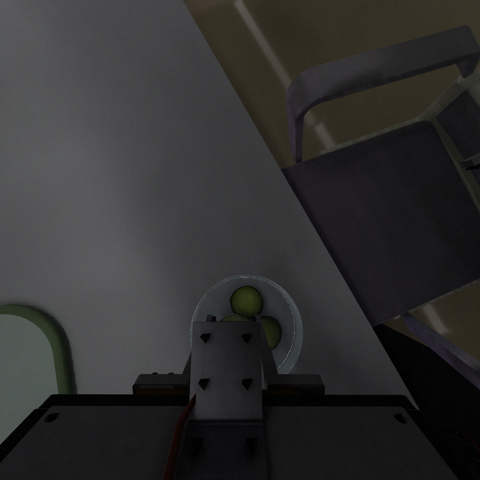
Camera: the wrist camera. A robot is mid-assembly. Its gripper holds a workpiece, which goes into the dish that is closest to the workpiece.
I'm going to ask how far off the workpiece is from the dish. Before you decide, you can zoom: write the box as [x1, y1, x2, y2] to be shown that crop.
[100, 180, 370, 450]
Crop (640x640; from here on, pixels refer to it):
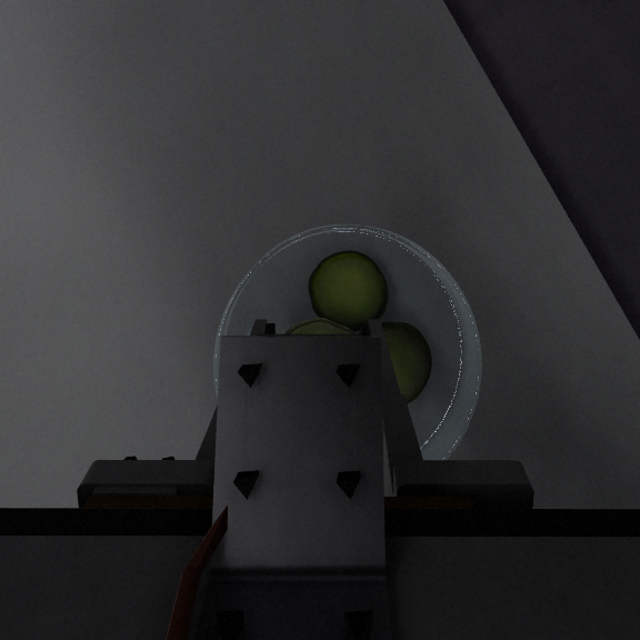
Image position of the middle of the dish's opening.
[349, 361]
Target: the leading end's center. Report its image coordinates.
[317, 360]
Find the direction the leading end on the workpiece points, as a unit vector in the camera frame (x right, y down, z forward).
[0.00, 0.16, 0.99]
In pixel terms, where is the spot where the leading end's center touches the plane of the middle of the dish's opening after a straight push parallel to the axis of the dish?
[317, 359]
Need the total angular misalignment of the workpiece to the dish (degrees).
3.8
